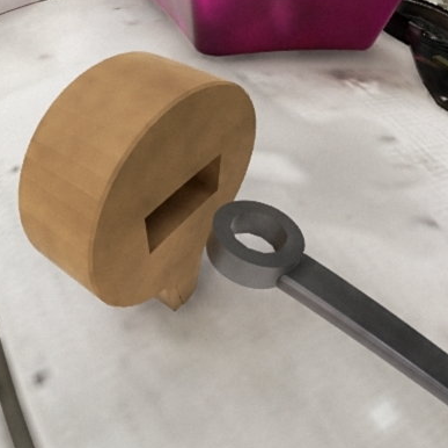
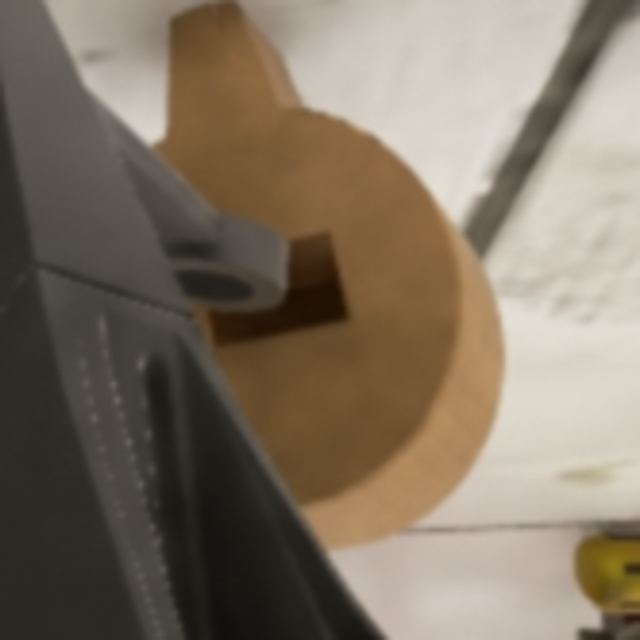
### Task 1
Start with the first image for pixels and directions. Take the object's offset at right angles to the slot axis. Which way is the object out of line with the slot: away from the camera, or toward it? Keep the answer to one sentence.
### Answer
It is out of line toward the camera.
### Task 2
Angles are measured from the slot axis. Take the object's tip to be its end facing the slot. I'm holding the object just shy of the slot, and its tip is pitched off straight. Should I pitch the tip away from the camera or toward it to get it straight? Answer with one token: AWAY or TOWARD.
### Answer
AWAY
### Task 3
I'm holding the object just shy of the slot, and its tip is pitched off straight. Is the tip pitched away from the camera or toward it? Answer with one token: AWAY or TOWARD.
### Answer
TOWARD
